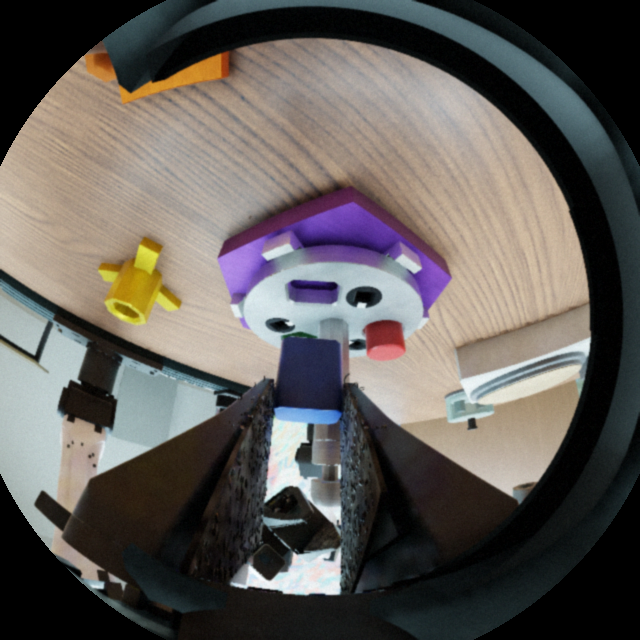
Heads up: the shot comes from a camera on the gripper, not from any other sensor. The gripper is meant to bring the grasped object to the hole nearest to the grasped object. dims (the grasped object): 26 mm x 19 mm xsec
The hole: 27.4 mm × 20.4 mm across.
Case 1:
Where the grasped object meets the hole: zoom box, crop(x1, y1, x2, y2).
crop(230, 230, 440, 440)
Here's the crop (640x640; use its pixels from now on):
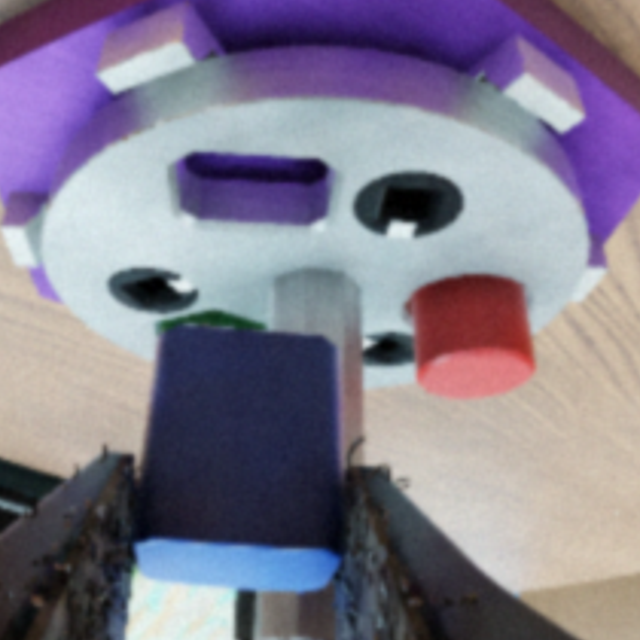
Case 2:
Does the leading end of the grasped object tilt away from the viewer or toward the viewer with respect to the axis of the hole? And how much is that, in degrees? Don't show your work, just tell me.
Away, 9°
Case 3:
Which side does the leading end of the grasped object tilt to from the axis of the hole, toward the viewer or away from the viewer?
Away
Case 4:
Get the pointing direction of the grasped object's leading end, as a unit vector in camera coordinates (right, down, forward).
[0.02, -0.77, 0.64]
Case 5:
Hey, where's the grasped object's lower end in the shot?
[246, 362]
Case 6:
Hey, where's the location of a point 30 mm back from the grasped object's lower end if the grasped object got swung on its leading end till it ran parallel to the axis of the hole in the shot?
[236, 564]
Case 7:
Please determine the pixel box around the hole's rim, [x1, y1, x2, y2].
[170, 154, 339, 233]
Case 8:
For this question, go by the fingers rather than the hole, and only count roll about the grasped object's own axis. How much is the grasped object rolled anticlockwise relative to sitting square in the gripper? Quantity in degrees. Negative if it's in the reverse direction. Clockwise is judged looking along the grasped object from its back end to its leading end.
-2
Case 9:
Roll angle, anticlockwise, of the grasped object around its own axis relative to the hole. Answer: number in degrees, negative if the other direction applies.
-2
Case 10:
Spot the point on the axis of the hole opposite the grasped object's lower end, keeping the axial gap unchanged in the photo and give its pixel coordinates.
[243, 371]
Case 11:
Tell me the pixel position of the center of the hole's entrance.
[254, 196]
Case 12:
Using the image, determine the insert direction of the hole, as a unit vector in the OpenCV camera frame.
[0.03, -0.86, 0.51]
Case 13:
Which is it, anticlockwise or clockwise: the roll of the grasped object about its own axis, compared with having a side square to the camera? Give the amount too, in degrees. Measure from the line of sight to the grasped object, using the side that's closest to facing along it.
Clockwise, 2°
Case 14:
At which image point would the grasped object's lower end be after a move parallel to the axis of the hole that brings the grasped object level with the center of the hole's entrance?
[257, 183]
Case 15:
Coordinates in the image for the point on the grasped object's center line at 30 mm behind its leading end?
[236, 556]
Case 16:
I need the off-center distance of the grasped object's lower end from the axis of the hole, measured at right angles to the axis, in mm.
3.6 mm
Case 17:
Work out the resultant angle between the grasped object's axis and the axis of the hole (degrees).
9°
